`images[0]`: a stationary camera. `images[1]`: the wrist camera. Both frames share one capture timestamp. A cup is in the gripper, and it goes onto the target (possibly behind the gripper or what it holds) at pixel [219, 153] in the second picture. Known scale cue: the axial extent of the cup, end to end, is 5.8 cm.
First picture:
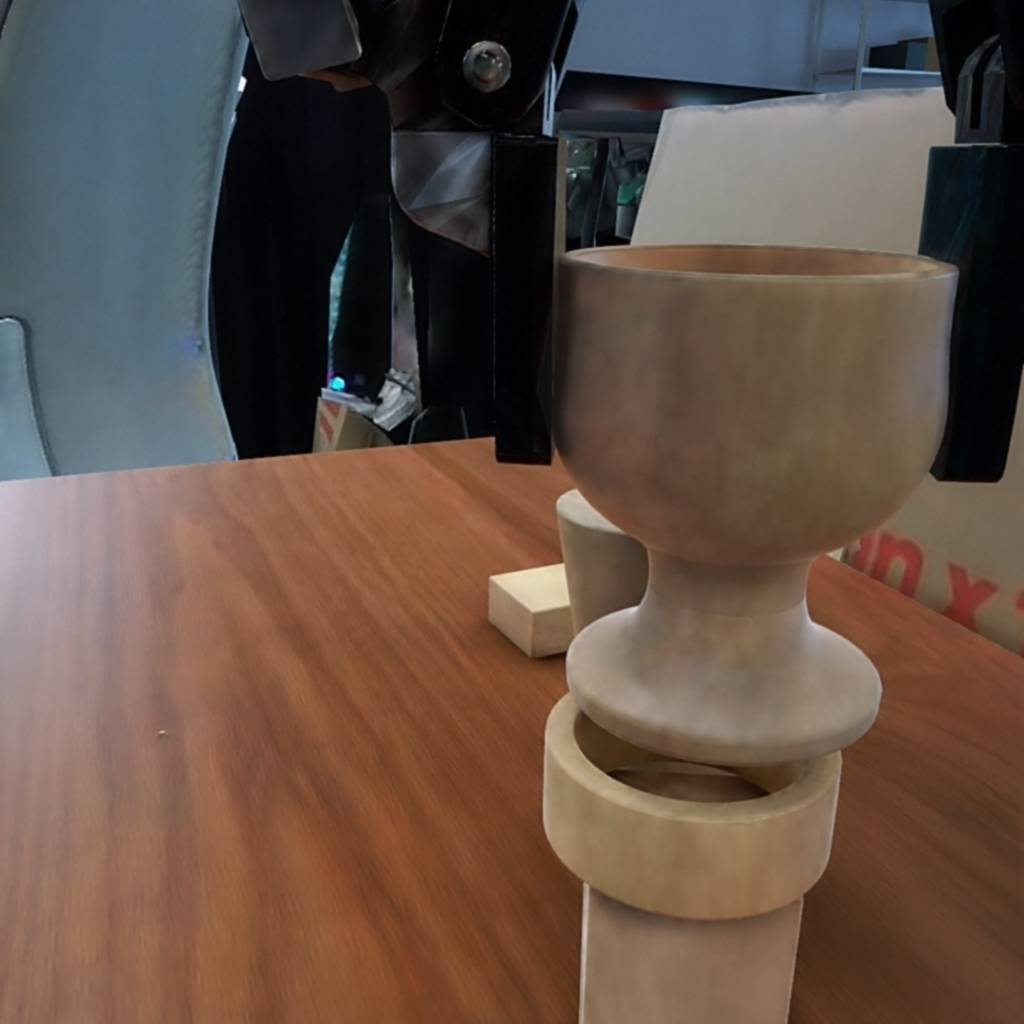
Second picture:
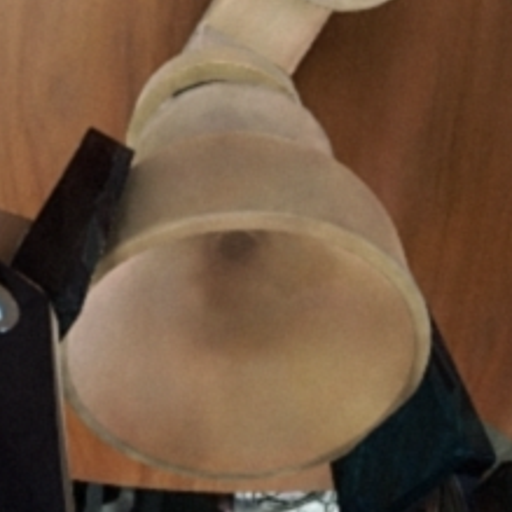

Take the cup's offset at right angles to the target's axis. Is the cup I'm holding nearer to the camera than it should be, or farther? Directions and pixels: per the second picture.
It's farther than it should be.

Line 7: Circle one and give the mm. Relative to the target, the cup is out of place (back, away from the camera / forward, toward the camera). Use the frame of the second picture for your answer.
Back, away from the camera, 1.9 mm

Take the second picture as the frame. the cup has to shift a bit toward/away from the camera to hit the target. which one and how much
toward, 1.9 mm

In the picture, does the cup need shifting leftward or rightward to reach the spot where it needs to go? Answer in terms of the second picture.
It needs shifting leftward.

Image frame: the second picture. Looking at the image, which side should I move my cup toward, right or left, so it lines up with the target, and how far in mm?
Left, 2.6 mm
